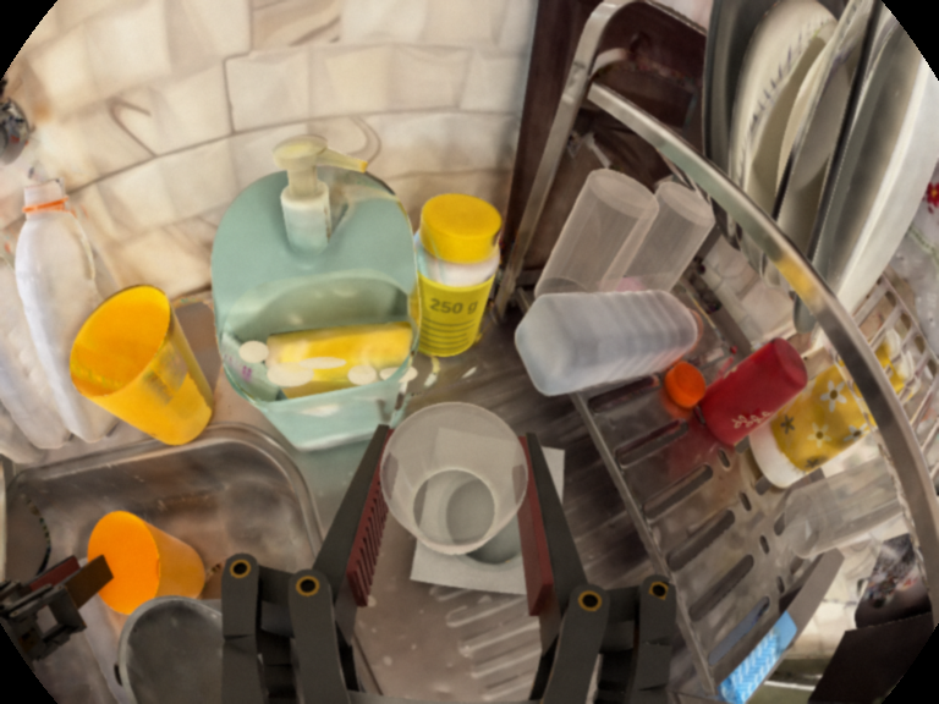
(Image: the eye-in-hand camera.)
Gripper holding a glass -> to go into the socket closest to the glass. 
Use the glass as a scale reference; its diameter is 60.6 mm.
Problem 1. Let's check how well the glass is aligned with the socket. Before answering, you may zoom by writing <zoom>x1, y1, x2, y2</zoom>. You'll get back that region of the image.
<zoom>260, 380, 570, 690</zoom>
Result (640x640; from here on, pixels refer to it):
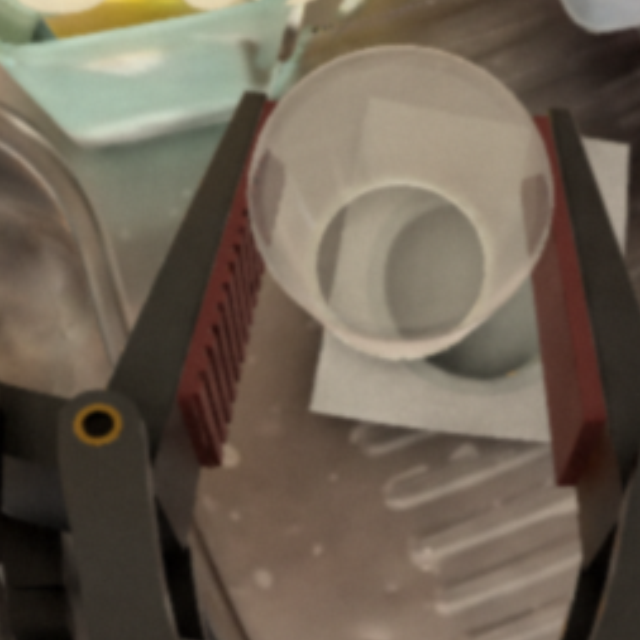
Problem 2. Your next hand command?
Tilt the glass's rear end 7.8 degrees right and 4.6 degrees toward the top of the picture, pivoting on its leading end. Move the glass 28.1 mm right and 4.0 mm toward the bottom of the picture. Then guide it straight in.
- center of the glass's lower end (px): (400, 265)
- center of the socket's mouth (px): (484, 282)
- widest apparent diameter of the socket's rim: 197 px
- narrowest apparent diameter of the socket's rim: 189 px
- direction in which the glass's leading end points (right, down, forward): [-0.04, 0.50, 0.87]
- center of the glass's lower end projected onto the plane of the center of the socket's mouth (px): (398, 268)
